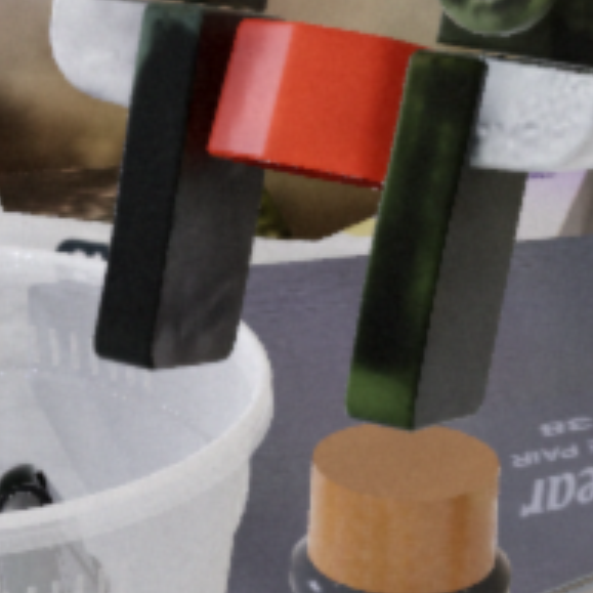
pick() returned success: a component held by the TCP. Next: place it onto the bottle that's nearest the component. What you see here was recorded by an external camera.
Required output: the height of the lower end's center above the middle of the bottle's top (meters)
0.035

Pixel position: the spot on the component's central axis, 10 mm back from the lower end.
(343, 79)

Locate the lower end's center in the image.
(323, 176)

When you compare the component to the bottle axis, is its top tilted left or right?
right

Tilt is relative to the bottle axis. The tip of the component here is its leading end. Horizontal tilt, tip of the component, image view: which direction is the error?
Left

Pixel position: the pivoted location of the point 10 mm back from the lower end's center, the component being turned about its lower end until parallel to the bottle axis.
(327, 81)

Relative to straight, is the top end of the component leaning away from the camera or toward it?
It leans 22 degrees away from the camera.

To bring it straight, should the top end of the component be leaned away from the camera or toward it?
Lean it 22 degrees toward the camera.

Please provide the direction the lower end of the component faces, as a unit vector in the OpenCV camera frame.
[-0.19, 0.98, 0.10]

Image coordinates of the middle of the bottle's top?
(405, 459)

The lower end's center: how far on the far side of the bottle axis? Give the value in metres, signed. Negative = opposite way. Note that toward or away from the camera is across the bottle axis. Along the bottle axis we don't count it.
-0.007

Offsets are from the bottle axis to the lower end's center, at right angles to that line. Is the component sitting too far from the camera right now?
No

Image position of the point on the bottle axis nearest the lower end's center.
(421, 157)

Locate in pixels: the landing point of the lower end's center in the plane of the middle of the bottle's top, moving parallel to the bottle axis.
(312, 481)
